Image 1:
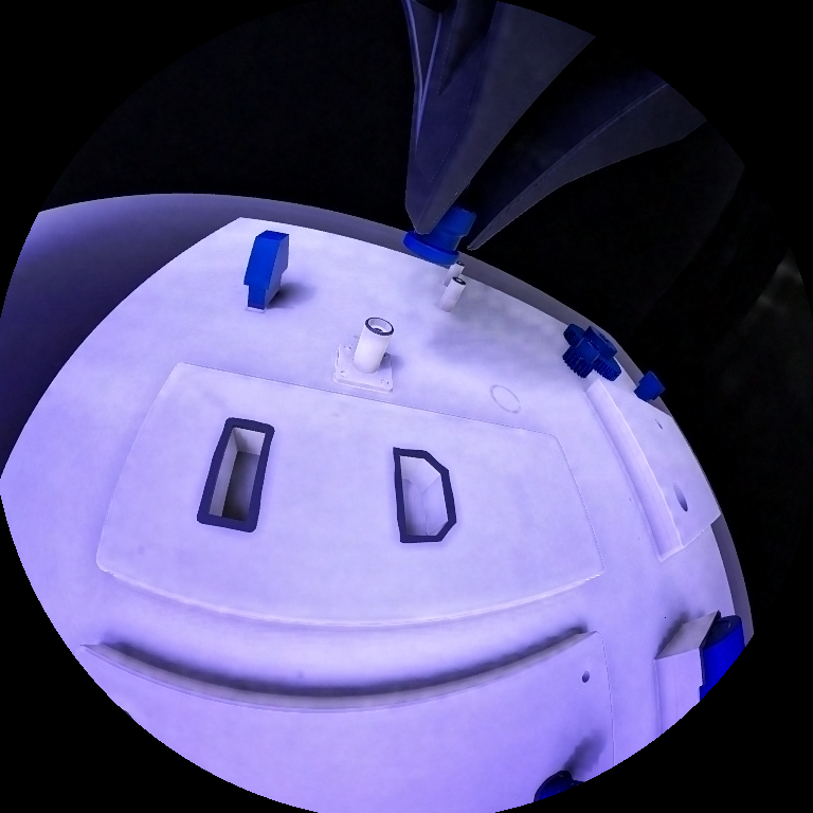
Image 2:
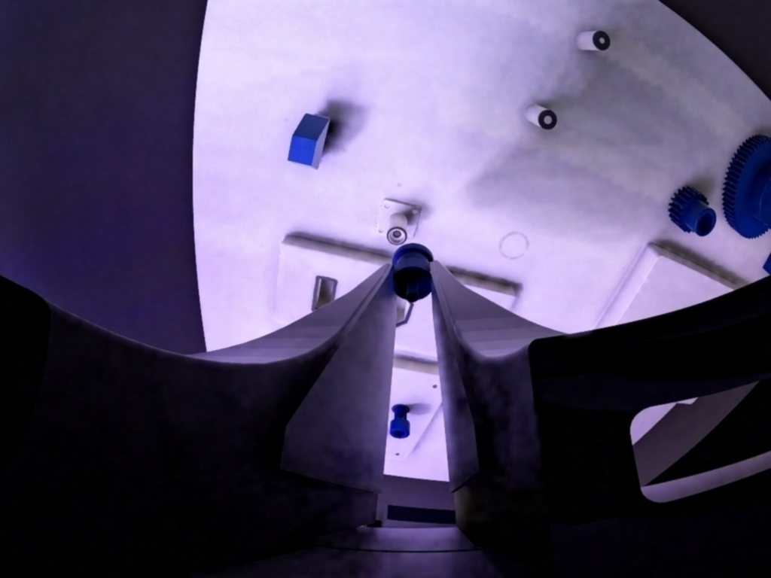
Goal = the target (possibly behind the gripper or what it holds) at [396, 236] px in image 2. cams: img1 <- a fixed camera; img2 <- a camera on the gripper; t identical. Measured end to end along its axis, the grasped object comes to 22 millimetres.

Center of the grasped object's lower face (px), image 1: (428, 252)
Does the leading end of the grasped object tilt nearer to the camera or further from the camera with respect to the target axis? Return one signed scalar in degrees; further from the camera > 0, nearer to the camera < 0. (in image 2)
-1
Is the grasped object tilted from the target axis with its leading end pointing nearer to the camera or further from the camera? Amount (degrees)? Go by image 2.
1° nearer
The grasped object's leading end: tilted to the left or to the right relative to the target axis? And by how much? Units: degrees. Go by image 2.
0°
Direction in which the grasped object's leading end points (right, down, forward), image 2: [0.06, -0.59, 0.80]
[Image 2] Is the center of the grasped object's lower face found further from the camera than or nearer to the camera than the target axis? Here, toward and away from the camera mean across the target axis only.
Nearer
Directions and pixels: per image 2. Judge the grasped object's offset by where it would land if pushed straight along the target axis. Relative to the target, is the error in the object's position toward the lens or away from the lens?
Toward the lens
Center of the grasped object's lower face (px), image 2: (413, 260)
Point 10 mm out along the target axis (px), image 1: (392, 294)
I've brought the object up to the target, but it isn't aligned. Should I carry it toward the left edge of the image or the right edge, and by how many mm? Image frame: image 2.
The left edge, 6 mm
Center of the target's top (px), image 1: (380, 325)
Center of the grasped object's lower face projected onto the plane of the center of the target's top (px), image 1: (397, 322)
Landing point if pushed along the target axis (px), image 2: (412, 231)
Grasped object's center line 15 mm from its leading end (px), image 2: (413, 285)
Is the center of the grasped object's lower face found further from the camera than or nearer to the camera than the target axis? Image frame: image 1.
Further
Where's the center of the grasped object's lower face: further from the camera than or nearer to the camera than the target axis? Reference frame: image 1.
Further
